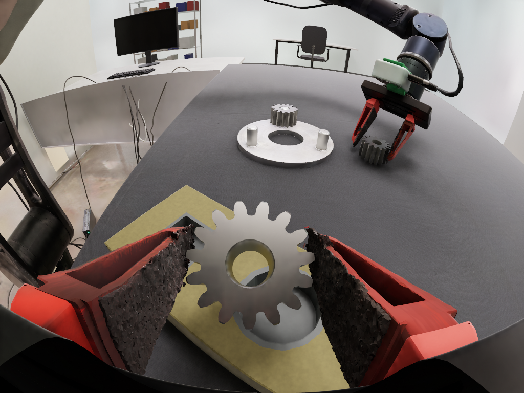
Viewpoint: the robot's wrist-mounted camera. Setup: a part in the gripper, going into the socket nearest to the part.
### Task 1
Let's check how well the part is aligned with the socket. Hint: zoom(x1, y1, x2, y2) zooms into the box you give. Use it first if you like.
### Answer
zoom(120, 163, 350, 393)
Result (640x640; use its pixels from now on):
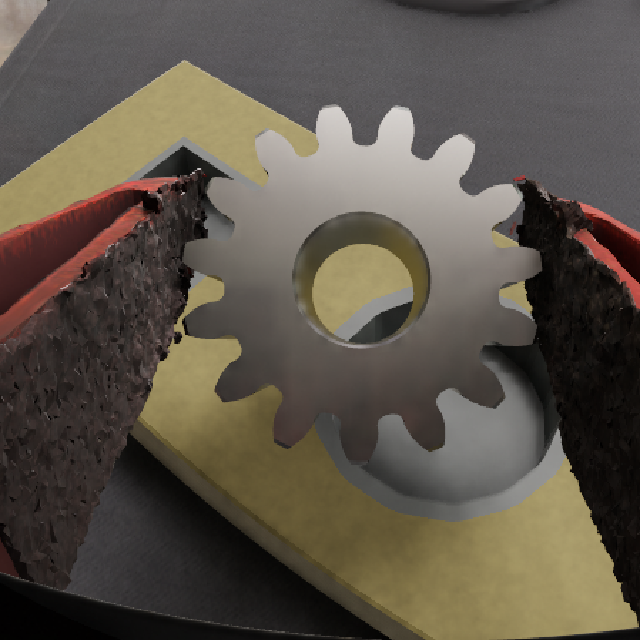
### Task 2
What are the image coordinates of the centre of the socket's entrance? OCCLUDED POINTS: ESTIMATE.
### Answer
[447, 392]
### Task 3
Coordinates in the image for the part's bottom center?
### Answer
[362, 293]
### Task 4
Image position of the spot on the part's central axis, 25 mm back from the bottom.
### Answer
[361, 279]
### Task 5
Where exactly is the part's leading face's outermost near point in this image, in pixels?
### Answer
[340, 432]
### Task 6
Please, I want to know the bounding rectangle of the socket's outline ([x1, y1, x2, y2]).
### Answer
[331, 297, 561, 501]
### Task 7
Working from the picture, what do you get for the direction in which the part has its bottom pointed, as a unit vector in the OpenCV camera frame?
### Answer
[-0.04, 0.35, 0.94]
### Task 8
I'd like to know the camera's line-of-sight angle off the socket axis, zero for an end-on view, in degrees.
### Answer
26 deg
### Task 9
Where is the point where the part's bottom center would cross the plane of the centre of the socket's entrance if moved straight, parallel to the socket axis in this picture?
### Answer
[363, 395]
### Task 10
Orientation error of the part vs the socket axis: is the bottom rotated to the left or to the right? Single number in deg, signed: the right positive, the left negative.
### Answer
-4
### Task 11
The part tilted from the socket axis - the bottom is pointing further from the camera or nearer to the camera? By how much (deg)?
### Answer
further, 29 deg
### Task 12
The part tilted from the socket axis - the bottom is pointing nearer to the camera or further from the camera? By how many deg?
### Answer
further, 29 deg
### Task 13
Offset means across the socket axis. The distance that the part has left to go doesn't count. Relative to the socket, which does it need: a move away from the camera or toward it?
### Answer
away
